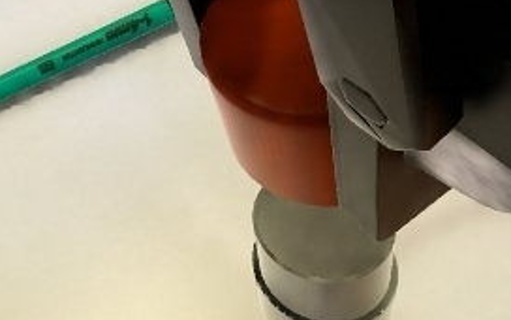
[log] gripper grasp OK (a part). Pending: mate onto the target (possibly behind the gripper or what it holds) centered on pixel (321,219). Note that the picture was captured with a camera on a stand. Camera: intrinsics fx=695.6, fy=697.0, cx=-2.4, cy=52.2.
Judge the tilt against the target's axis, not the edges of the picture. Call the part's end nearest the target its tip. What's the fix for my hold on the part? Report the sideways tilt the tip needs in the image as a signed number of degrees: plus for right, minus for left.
-3°

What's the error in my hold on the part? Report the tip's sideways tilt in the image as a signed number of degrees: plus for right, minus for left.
3°

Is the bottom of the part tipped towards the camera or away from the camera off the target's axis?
Away

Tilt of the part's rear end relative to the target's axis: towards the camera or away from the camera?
Towards

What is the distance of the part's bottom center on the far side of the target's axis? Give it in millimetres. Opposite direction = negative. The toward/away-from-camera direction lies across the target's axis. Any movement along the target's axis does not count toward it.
0

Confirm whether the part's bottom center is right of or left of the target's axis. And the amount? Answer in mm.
0 mm

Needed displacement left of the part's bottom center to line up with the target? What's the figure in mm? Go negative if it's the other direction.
0

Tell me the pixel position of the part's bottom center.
[320, 120]

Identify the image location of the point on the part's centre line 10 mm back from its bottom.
[316, 87]

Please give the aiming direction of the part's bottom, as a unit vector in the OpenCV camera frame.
[0.41, 0.54, 0.74]

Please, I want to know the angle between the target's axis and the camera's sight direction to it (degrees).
26

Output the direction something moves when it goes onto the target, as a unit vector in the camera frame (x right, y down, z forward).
[0.34, 0.62, 0.71]

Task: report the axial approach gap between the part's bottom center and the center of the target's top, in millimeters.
32

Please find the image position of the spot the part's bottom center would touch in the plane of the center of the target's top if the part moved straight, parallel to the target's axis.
[322, 217]

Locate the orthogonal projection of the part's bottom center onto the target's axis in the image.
[319, 123]
